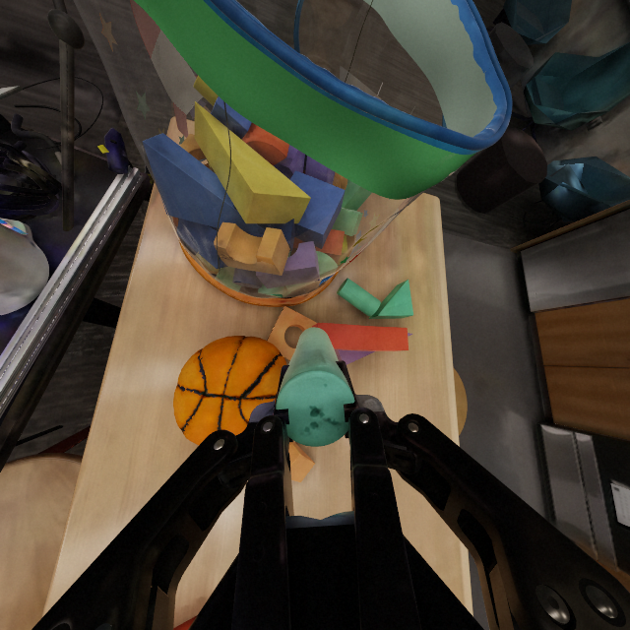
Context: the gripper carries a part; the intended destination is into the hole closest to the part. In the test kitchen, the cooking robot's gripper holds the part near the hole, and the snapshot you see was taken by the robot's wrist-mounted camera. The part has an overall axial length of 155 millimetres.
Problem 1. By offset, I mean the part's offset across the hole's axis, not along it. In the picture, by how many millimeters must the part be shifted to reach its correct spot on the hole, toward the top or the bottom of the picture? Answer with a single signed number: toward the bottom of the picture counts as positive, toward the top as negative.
-16 mm
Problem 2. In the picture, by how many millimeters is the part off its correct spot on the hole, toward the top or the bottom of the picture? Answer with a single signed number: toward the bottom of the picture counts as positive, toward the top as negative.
+16 mm
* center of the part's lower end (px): (314, 342)
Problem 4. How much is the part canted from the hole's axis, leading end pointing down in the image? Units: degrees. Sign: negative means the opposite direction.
-15
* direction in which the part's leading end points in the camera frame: [0.00, -0.07, 1.00]
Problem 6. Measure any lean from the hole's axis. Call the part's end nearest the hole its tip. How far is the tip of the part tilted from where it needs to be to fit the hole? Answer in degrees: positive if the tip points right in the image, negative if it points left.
+15°
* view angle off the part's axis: 11 degrees
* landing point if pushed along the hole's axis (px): (298, 346)
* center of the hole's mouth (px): (296, 336)
